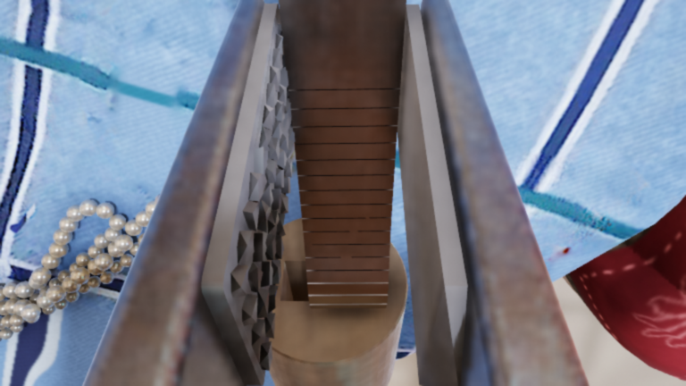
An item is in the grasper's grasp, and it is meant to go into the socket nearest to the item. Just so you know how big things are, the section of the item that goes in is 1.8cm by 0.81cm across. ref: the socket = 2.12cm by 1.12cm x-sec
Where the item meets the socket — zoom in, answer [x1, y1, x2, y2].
[160, 56, 490, 386]
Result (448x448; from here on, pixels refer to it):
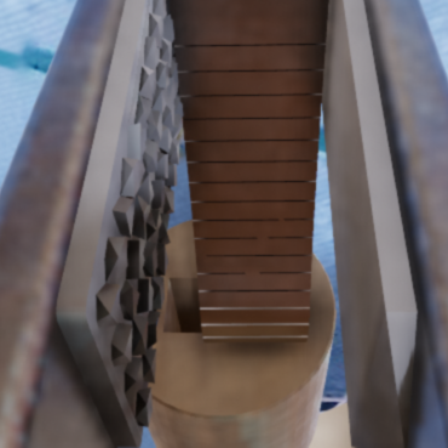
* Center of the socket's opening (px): [223, 304]
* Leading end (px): [255, 336]
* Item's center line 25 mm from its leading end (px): [253, 233]
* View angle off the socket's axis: 27.8°
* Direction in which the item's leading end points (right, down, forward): [0.02, 0.78, 0.63]

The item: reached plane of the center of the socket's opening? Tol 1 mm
Yes
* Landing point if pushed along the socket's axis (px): [255, 336]

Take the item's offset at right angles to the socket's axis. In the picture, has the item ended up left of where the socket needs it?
No

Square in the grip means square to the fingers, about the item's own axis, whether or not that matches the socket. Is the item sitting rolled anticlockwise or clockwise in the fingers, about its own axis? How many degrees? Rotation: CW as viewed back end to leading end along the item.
0.6° anticlockwise

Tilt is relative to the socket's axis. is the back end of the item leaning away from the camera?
yes

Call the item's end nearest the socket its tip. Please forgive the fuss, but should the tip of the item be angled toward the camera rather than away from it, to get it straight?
No

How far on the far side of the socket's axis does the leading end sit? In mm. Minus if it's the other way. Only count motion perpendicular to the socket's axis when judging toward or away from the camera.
-7

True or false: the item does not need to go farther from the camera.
False

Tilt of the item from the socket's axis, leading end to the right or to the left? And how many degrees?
0.9° left

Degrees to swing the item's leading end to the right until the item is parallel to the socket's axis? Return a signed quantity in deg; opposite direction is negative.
0.9
